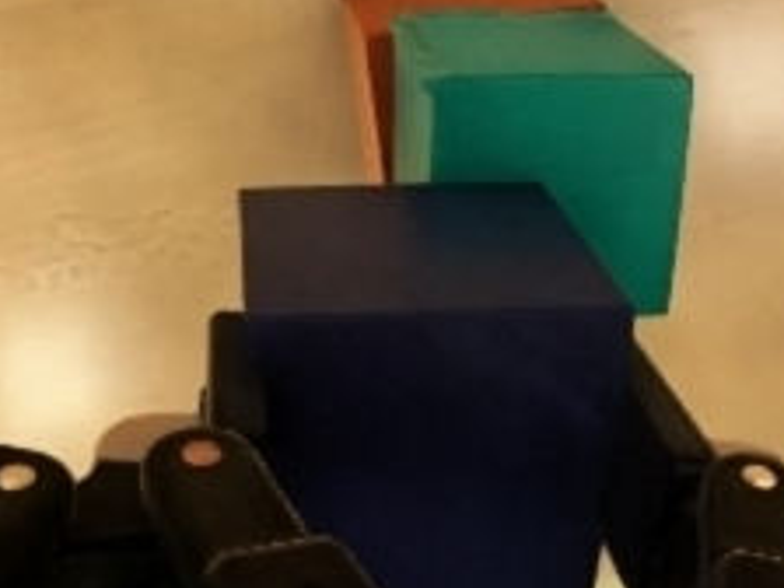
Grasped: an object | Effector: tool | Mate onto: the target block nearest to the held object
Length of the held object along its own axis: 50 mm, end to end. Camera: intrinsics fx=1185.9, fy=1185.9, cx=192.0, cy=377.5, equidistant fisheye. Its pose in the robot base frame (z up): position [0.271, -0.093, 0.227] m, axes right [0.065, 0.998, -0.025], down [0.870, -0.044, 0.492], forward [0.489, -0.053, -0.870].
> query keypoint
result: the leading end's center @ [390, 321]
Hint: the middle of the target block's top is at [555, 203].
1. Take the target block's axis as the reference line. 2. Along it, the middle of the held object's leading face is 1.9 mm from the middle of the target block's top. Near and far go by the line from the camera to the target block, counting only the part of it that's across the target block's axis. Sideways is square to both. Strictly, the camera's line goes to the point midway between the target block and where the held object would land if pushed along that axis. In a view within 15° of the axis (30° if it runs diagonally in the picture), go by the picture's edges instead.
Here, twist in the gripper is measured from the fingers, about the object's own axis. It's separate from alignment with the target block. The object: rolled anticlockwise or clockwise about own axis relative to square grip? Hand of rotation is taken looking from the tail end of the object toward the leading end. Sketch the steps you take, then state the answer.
Across its leading end, its midline runs from [243, 326] to [532, 317]
Square in the fingers, that would run from [243, 313] to [530, 329]
So it's rolled about 6° anticlockwise
So: anticlockwise
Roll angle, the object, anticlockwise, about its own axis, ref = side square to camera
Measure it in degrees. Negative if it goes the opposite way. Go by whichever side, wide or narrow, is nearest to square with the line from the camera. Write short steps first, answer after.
Across its leading end, its midline runs from [243, 326] to [532, 317]
Square to the camera, that would run from [250, 361] to [529, 280]
So it's rolled about 16° clockwise
So: -16
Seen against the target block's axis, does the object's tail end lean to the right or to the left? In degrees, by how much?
right, 1°
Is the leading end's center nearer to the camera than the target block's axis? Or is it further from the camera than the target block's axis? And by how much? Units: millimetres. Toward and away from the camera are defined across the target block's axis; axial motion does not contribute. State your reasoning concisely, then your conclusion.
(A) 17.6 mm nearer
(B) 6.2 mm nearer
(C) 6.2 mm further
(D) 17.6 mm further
Leading end at [390, 321], target block at [555, 203]
Gap along the axis ≈ 1.9 mm
Pushed straight on, it lands at [388, 316]
Its miss has a component of 33.5 px further from the camera
Scale that way ≈ 5.36 px/mm
Offset = 33.5 / 5.36 = 6.2 mm
So: C
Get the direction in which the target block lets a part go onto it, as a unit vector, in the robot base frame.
[0.00, 0.00, -1.00]
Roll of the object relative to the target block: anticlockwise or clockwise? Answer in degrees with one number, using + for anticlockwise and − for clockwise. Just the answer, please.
-1
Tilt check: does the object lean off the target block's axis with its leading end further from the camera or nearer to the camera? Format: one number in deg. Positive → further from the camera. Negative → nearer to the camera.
1
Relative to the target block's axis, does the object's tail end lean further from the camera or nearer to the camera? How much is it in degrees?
nearer, 1°
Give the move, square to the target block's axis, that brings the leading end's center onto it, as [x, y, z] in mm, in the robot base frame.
[-19.7, 28.0, 0.0]
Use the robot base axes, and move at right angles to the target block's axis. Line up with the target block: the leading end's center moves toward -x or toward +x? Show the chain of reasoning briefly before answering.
Move to the right ≈ 33.7 mm, along [-0.42, 0.91, 0.00]
Move further from the camera ≈ -6.2 mm, along [0.91, 0.42, 0.00]
x: 33.7 × -0.42 + -6.2 × 0.91 = -19.8 mm
So: -x
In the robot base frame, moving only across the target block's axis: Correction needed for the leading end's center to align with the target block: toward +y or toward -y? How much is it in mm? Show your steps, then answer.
Move to the right ≈ 33.7 mm, along [-0.42, 0.91, 0.00]
Move further from the camera ≈ -6.2 mm, along [0.91, 0.42, 0.00]
y: 33.7 × 0.91 + -6.2 × 0.42 = 28.1 mm
So: +y, 28.1 mm
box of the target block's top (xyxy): [417, 73, 696, 328]
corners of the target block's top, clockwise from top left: [420, 74], [696, 73], [670, 318], [417, 328]
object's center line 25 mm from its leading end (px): [410, 392]
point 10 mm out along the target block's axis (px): [571, 225]
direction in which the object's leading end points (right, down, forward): [0.02, -0.47, 0.88]
